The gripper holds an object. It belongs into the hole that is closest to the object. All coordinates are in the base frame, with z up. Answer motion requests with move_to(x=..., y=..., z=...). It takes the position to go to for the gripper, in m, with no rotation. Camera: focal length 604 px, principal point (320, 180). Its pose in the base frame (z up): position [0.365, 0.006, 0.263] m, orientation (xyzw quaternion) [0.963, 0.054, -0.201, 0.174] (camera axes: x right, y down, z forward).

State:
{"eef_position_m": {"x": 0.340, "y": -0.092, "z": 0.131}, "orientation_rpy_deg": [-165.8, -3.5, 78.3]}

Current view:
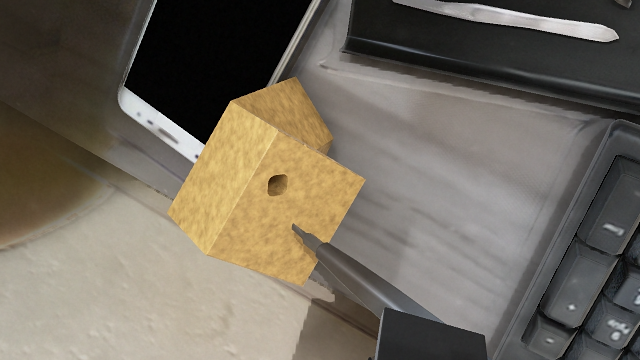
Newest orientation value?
[-165.8, -3.5, 78.3]
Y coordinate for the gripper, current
-0.092
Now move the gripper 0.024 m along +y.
move_to(x=0.340, y=-0.068, z=0.131)
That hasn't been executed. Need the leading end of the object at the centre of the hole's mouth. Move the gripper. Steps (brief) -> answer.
Now at {"x": 0.340, "y": -0.092, "z": 0.131}
Move by {"x": -0.018, "y": 0.003, "z": -0.024}
x: 0.340 - 0.018 = 0.322
y: -0.092 + 0.003 = -0.089
z: 0.131 - 0.024 = 0.107
So: move_to(x=0.322, y=-0.089, z=0.107)
